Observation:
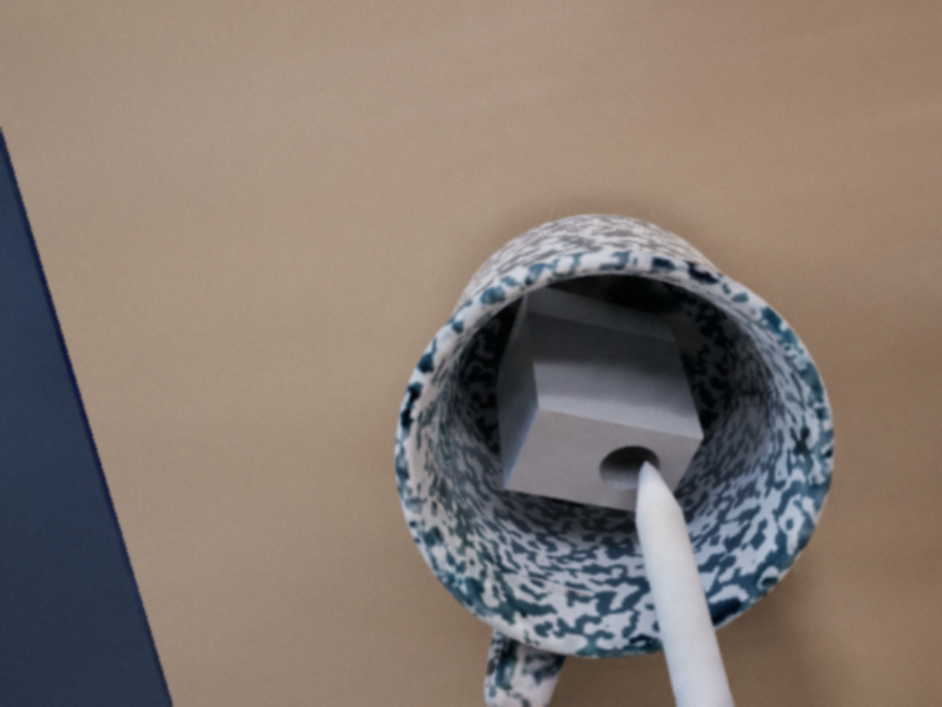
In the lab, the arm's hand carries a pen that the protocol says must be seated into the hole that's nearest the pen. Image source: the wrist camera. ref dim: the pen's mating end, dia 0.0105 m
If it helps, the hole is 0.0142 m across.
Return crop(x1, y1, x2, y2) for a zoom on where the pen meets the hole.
crop(490, 390, 750, 650)
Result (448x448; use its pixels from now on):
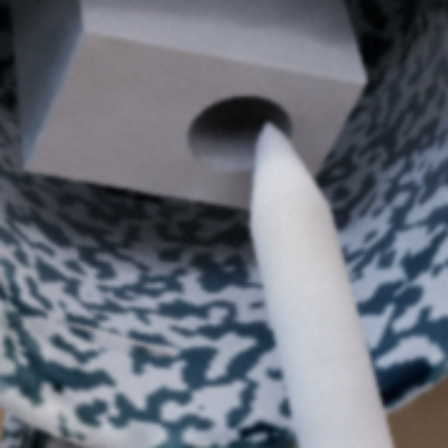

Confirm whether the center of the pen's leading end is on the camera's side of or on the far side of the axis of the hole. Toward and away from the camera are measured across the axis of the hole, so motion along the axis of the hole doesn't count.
Camera's side

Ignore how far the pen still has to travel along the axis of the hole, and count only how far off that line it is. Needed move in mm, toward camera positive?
-1.6 mm

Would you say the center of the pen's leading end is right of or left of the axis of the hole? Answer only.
Right

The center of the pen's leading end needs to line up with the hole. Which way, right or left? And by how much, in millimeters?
Left, 3.9 mm

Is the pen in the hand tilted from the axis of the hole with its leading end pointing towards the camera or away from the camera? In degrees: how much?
Towards, 4°

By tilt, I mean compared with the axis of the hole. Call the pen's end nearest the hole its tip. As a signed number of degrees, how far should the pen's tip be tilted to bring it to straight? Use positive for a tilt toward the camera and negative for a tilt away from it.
-4°

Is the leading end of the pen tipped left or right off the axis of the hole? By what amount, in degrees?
Left, 1°

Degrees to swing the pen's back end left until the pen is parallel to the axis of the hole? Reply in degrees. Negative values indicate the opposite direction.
1
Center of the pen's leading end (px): [267, 126]
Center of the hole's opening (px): [240, 134]
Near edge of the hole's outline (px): [231, 97]
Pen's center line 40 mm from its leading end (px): [329, 378]
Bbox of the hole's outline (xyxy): [187, 95, 292, 171]
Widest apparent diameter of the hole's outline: 106 px
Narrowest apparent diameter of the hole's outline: 74 px
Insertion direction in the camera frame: [-0.04, -0.62, 0.78]
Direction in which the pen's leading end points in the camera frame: [-0.07, -0.68, 0.73]
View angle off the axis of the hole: 46°
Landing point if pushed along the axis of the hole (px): [266, 120]
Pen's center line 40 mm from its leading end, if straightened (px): [321, 364]
